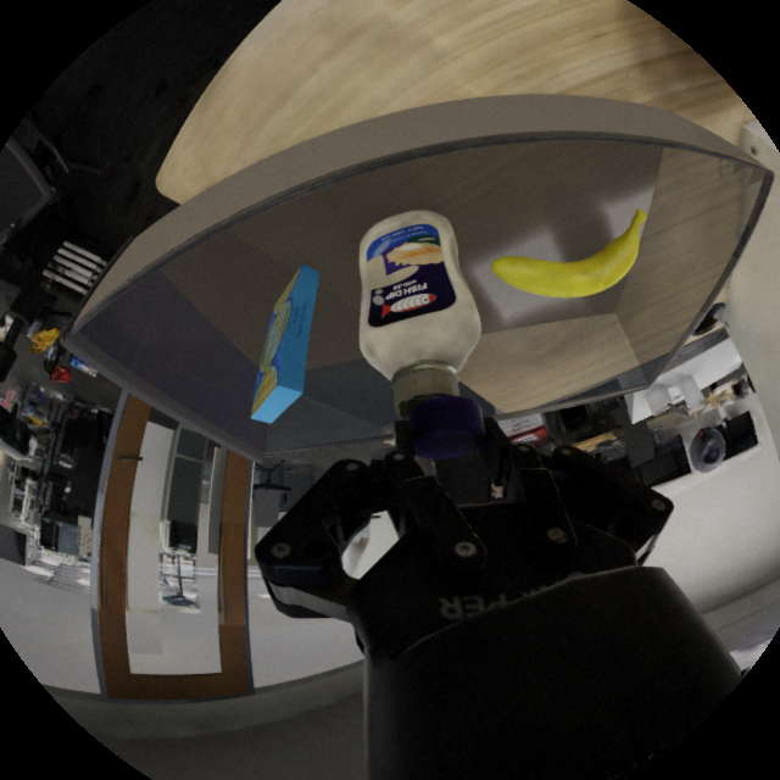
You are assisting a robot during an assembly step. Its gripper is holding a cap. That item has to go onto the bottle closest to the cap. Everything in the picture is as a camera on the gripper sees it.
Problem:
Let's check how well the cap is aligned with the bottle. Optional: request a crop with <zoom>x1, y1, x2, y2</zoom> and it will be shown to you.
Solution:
<zoom>350, 320, 510, 480</zoom>
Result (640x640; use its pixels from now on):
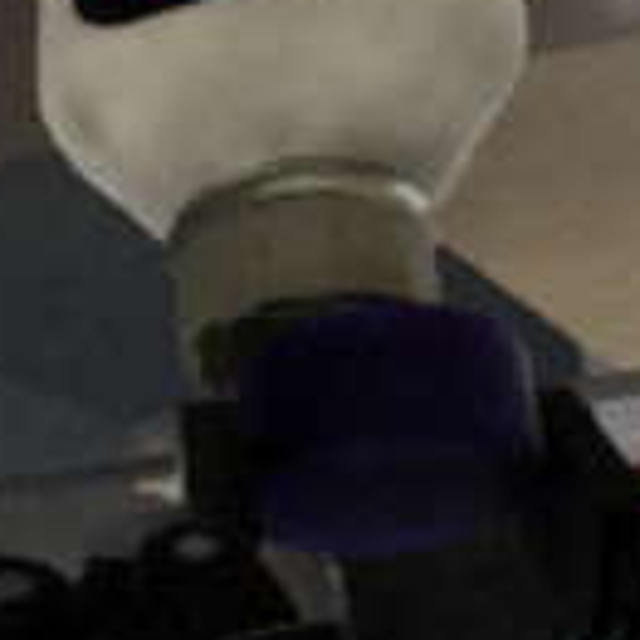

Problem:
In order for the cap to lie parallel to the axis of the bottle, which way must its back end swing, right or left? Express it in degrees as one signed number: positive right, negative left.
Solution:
0
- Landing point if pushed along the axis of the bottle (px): (372, 348)
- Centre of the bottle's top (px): (316, 355)
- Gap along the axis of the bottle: 4.9 mm
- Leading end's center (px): (376, 380)

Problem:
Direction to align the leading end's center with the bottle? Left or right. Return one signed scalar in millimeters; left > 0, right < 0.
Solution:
7.6
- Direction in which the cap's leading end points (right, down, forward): [-0.04, -0.85, 0.53]
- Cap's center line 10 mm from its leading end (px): (385, 449)

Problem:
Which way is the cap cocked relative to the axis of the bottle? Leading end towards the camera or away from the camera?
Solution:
Away

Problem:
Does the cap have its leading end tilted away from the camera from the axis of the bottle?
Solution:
Yes
